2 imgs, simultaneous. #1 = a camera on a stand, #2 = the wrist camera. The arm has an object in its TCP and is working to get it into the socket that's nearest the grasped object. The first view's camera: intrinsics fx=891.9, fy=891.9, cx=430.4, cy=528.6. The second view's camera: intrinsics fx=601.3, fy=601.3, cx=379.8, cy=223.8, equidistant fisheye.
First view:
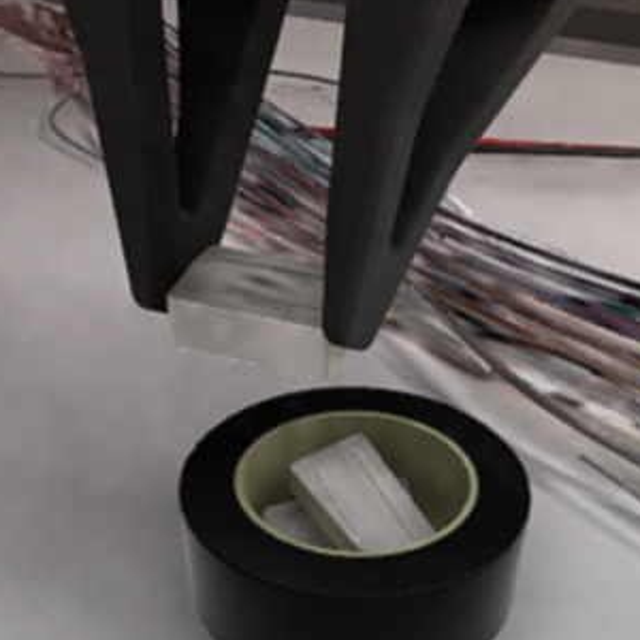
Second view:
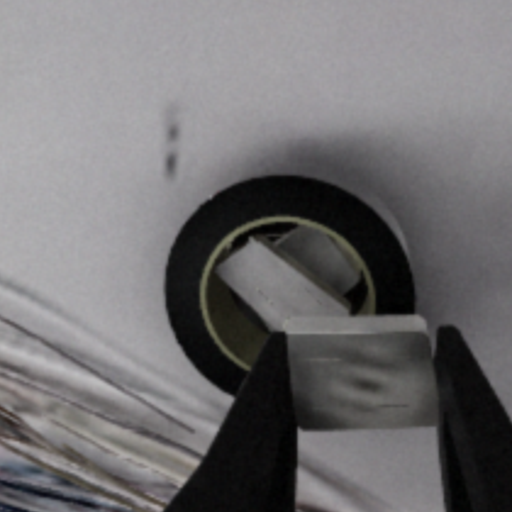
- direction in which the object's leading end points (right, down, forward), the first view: [-0.06, 0.76, 0.64]
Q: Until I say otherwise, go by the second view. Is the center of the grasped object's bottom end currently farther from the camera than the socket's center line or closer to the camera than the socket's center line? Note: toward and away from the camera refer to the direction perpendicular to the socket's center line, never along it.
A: farther
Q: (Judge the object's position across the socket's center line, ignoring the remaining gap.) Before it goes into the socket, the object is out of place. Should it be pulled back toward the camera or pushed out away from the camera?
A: Pulled back
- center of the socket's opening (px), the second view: [286, 303]
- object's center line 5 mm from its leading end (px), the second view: [364, 374]
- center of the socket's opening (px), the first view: [357, 475]
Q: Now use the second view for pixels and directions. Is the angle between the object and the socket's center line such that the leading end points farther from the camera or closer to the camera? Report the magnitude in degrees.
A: farther, 1°
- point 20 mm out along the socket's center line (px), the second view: [272, 341]
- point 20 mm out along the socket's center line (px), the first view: [360, 368]
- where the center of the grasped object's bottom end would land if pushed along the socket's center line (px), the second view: [365, 323]
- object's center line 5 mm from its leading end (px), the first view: [265, 304]
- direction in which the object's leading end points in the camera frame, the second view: [-0.03, -0.22, 0.97]
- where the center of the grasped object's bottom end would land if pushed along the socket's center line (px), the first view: [272, 436]
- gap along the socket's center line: 19.5 mm
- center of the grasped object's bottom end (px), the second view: [364, 362]
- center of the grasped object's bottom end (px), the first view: [267, 333]
